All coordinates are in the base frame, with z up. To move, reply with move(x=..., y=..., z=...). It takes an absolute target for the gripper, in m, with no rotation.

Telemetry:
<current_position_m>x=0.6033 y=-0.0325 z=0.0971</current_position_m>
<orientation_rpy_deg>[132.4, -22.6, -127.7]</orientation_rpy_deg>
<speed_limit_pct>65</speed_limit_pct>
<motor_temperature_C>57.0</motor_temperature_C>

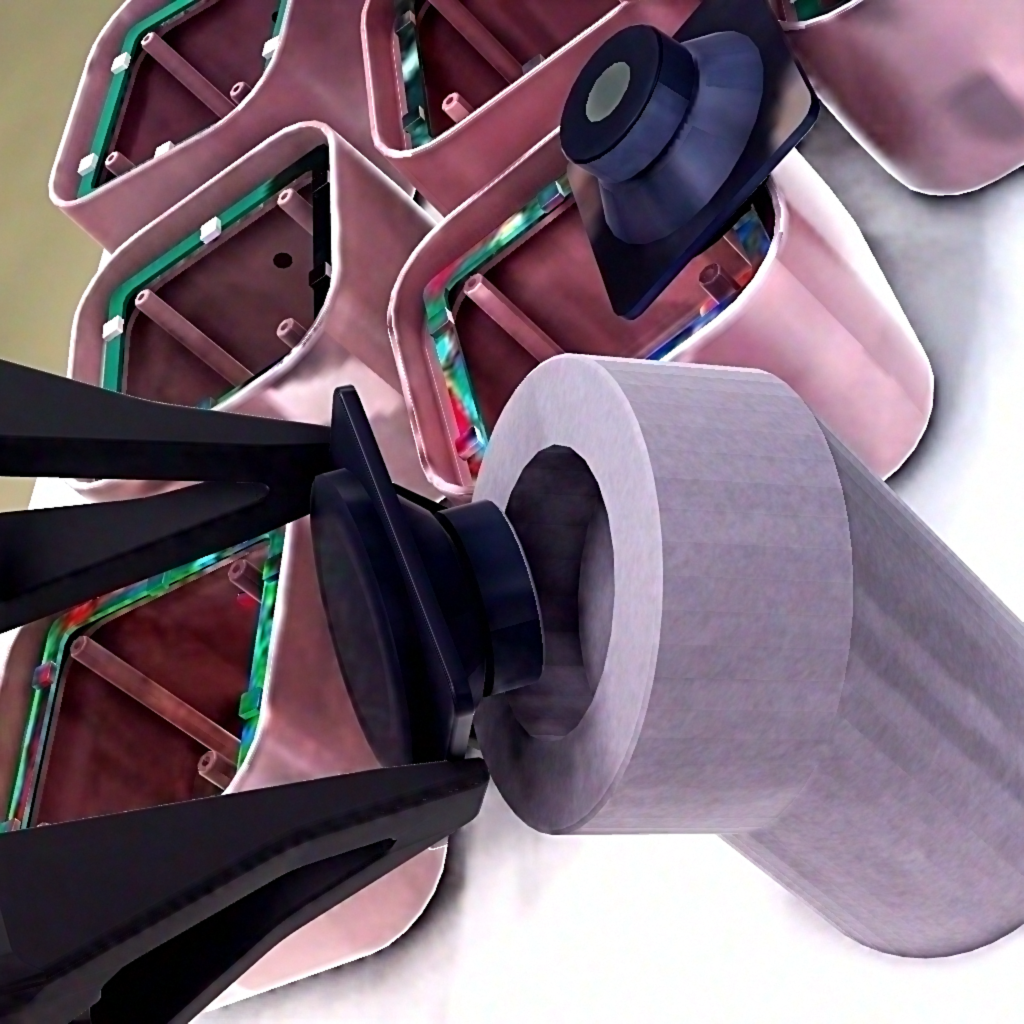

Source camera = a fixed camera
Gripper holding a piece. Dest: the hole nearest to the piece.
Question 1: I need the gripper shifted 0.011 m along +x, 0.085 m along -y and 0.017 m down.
move(x=0.6143, y=-0.1175, z=0.0801)
